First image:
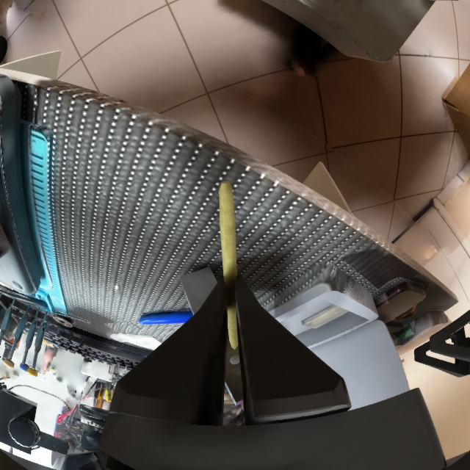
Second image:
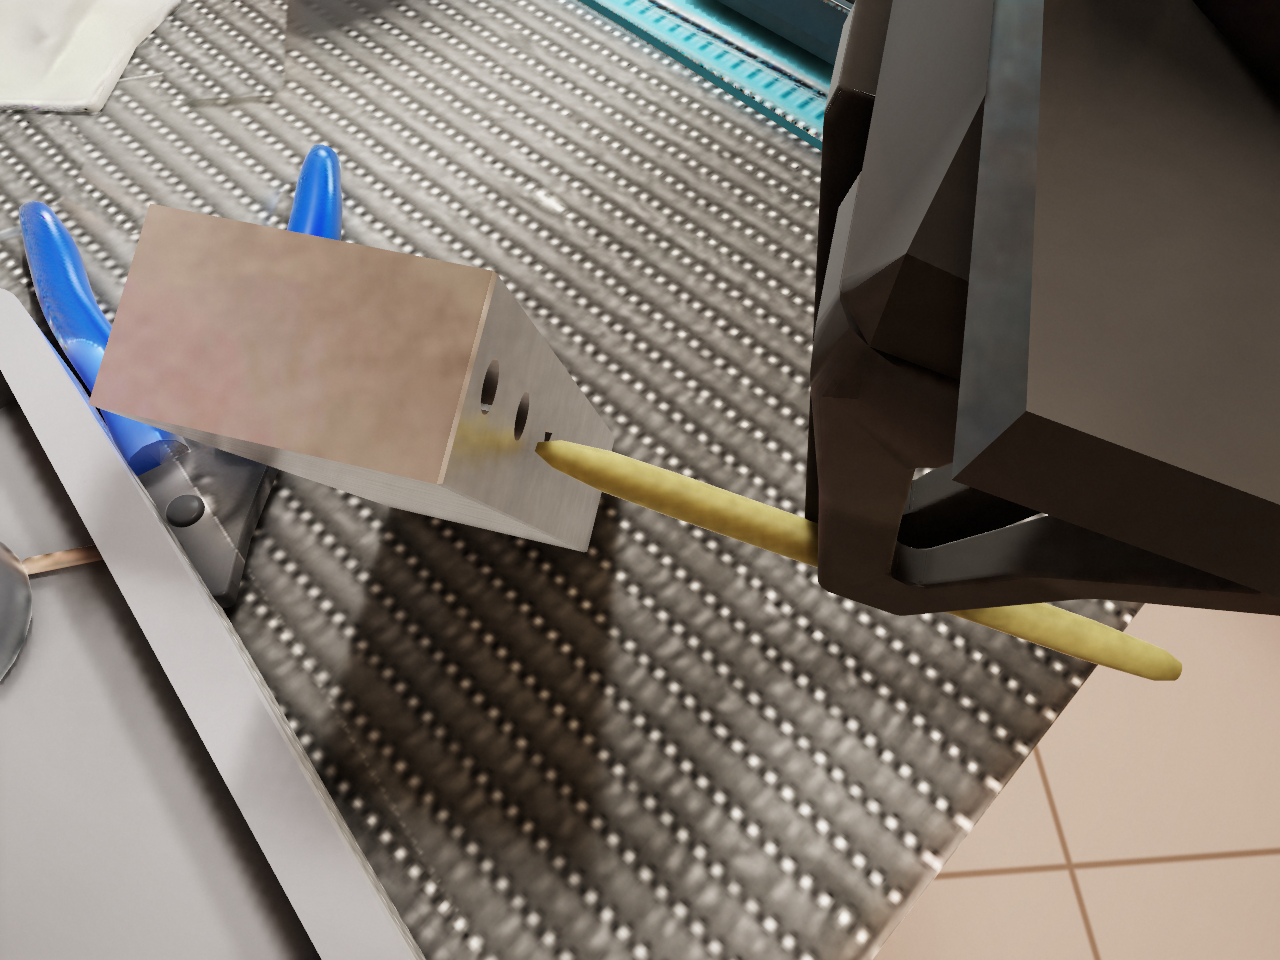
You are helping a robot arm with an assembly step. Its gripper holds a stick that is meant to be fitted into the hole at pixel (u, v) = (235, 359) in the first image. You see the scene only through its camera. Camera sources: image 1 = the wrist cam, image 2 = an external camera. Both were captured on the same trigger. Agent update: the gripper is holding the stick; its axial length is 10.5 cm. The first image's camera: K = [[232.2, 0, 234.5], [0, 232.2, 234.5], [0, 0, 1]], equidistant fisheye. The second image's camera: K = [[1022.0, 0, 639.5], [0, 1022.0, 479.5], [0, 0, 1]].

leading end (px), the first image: [234, 348]
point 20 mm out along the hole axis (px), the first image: [235, 351]
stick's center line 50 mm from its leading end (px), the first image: [231, 293]
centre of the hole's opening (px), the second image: [521, 416]
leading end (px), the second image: [536, 446]
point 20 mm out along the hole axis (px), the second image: [661, 446]
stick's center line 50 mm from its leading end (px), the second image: [852, 557]
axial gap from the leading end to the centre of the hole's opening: 1.3 mm
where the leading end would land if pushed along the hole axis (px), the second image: [527, 444]
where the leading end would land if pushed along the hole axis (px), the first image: [234, 348]
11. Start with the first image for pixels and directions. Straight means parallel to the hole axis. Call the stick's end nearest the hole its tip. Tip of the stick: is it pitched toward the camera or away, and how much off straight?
Toward, 15.5°
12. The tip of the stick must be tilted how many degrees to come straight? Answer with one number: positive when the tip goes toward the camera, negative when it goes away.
-15.5°
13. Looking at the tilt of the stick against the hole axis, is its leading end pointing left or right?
right
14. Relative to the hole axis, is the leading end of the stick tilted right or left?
right
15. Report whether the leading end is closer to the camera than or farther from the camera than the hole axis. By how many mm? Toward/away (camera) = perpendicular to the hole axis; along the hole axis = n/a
farther, 7.5 mm
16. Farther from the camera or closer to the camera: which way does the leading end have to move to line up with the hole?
closer
